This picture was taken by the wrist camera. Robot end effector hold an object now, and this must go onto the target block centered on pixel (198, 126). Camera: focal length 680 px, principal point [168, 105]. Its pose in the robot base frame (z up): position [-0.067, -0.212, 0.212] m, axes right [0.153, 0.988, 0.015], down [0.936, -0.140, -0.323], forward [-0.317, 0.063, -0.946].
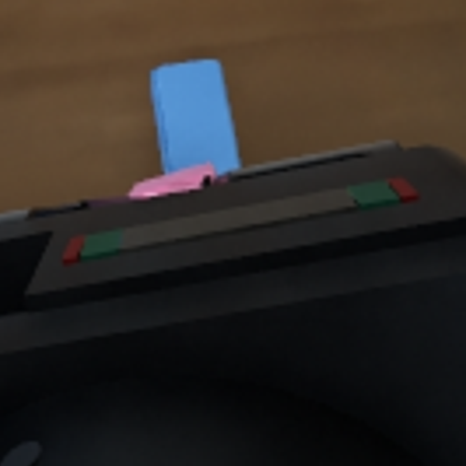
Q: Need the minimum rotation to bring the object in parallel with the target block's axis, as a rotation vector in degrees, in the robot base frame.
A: [-8, -21, 0]
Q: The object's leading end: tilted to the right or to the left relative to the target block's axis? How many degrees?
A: Hard to tell from this view: probably between 11° left and 26° right. I'd look again from closer, or from another side.
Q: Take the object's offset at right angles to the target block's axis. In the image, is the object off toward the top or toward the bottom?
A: Bottom
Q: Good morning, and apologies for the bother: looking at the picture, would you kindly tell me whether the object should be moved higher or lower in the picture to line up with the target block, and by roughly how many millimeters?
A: Higher, by 25 mm
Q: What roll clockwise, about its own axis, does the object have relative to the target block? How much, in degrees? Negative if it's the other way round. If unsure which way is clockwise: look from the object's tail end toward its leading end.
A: -8
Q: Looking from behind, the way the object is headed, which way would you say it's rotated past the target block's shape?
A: Counterclockwise.
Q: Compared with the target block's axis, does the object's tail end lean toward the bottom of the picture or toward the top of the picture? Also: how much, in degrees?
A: Unclear from this view: probably between 7° up and 30° down. A closer look or another angle would help.
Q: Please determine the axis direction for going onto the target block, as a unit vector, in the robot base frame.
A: [0.00, 0.00, -1.00]
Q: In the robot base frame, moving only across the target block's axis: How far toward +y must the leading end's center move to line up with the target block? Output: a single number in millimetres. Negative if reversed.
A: +8
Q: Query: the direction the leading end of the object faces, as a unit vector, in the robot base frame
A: [-0.36, 0.13, -0.93]
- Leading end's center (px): [185, 212]
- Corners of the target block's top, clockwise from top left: [155, 66], [218, 57], [244, 190], [176, 200]
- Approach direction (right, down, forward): [-0.01, 0.32, 0.95]
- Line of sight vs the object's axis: 12°
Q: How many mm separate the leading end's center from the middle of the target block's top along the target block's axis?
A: Hard to tell at this size: probably 1 to 20 mm. A closer look would help.
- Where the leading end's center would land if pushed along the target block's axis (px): [183, 218]
